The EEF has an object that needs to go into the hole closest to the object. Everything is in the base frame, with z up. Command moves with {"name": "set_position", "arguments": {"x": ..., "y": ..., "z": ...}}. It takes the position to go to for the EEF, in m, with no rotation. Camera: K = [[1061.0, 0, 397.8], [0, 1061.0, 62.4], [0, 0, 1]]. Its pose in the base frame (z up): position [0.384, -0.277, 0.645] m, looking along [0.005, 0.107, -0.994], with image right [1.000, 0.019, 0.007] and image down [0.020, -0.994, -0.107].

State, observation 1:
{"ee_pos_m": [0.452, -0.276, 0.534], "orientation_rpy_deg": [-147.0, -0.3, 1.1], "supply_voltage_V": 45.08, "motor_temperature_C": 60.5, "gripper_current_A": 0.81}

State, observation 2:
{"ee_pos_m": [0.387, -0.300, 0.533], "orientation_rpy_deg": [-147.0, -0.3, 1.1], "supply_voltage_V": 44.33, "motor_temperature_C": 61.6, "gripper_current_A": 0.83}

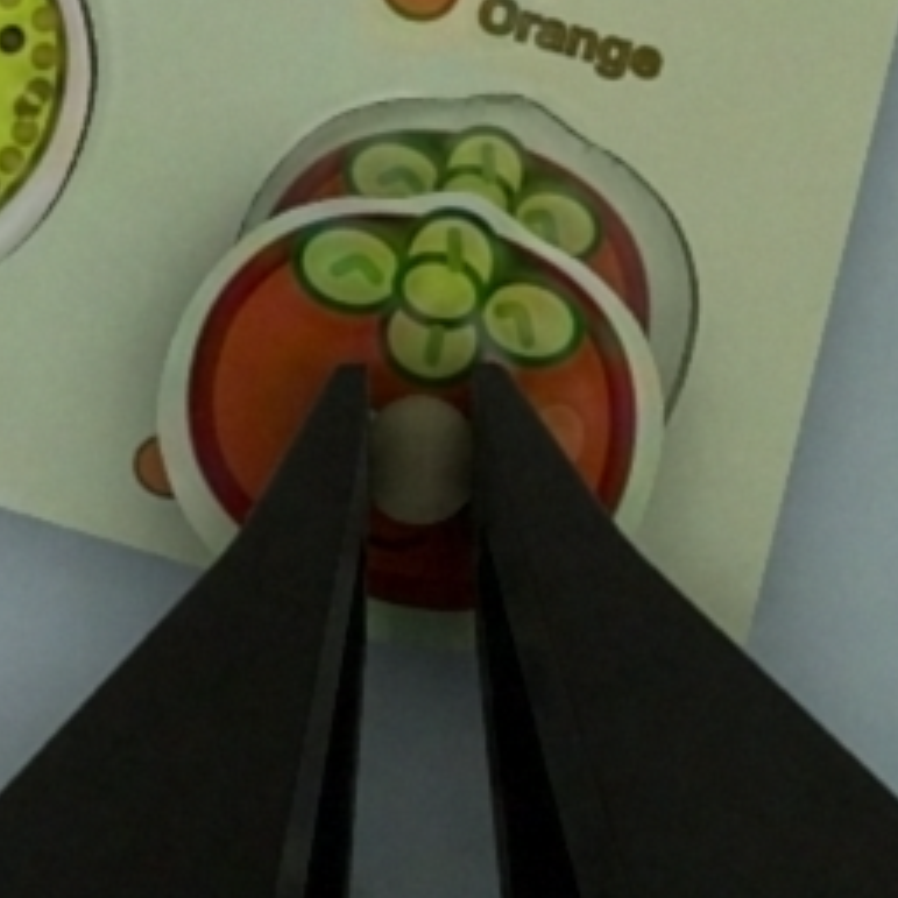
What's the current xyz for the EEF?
[0.387, -0.300, 0.533]

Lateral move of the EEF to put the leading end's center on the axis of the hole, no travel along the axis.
{"name": "set_position", "arguments": {"x": 0.393, "y": -0.290, "z": 0.533}}

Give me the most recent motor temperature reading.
61.6 C

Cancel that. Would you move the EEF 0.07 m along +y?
{"name": "set_position", "arguments": {"x": 0.387, "y": -0.230, "z": 0.533}}
